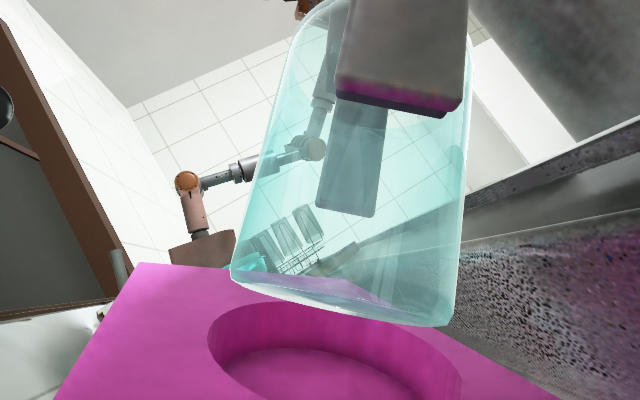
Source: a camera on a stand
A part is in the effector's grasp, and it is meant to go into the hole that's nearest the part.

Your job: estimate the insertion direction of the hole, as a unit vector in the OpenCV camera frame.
[-0.17, 0.98, -0.04]

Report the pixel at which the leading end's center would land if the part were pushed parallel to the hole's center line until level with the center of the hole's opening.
(327, 345)

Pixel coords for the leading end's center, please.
(334, 306)

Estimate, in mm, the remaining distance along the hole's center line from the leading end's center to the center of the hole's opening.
9 mm

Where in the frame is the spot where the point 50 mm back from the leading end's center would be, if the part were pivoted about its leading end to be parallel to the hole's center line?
(370, 98)

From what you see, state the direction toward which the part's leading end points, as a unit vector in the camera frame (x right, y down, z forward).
[-0.20, 0.91, -0.37]

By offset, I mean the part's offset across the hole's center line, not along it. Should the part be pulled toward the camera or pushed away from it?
pushed

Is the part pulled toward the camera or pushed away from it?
pulled

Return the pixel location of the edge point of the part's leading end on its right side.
(443, 329)

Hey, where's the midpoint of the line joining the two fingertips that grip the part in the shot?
(361, 172)

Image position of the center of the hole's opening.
(332, 341)

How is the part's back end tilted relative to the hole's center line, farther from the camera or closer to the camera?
Farther

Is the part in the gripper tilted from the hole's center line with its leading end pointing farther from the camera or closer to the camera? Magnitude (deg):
Closer, 20°

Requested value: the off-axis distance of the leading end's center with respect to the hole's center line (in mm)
3 mm
